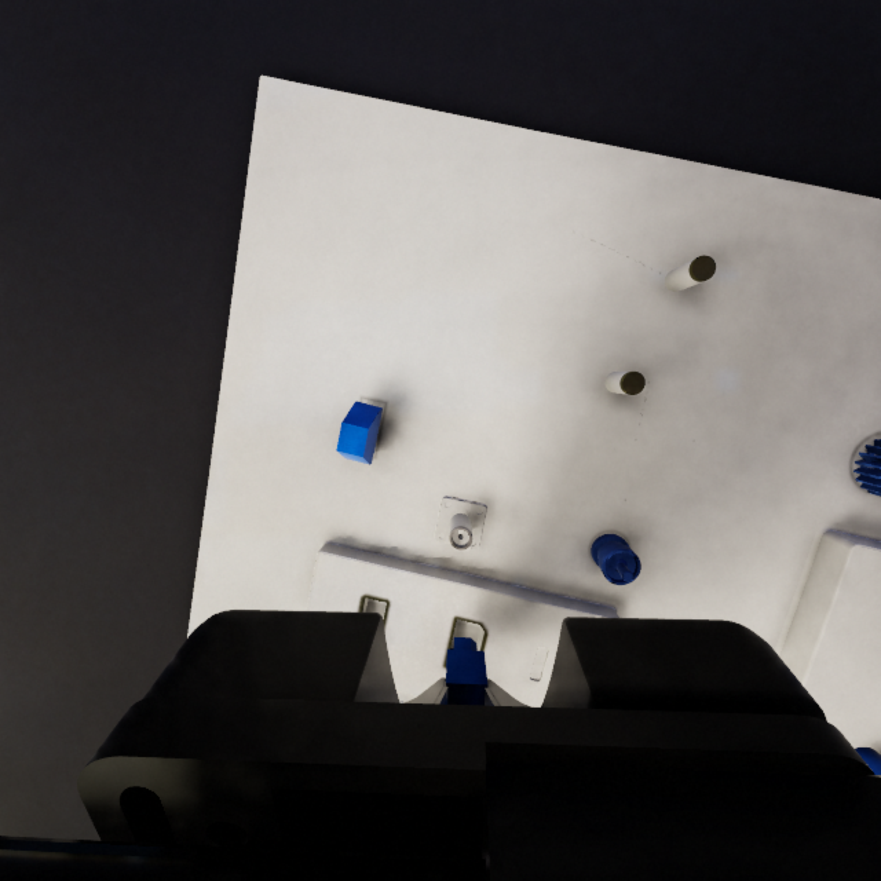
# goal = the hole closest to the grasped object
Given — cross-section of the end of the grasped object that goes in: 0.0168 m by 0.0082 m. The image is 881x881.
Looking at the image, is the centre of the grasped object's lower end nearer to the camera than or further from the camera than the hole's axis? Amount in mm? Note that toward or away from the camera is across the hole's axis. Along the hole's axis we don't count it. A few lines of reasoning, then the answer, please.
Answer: Leading end at [465, 659], hole at [466, 646]
Gap along the axis ≈ 14.6 mm
Pushed straight in, it lands at [465, 634]
Its miss has a component of 11.4 px nearer to the camera
Scale that way ≈ 2.42 px/mm
Offset = 11.4 / 2.42 = 4.7 mm
Final answer: nearer, 4.7 mm
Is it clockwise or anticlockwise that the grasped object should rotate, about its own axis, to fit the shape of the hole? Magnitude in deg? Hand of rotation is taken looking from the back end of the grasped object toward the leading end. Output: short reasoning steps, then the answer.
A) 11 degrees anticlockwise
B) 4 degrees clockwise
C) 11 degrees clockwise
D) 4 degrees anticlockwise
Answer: Across its leading end, its midline runs from [453, 658] to [476, 659]
Matched to the hole, that would run from [453, 656] to [476, 661]
So it's rolled about 11° anticlockwise
Final answer: C
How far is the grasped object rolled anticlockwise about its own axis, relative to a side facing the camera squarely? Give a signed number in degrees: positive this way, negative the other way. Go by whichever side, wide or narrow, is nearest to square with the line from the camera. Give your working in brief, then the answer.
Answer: Across its leading end, its midline runs from [453, 658] to [476, 659]
Square to the camera, that would run from [453, 659] to [476, 659]
So it's rolled about 1° clockwise
Final answer: -1
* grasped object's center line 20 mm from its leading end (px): [465, 701]
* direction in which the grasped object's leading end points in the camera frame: [0.04, -0.16, 0.99]
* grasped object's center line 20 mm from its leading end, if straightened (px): [464, 701]
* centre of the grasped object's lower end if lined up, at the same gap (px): [465, 671]
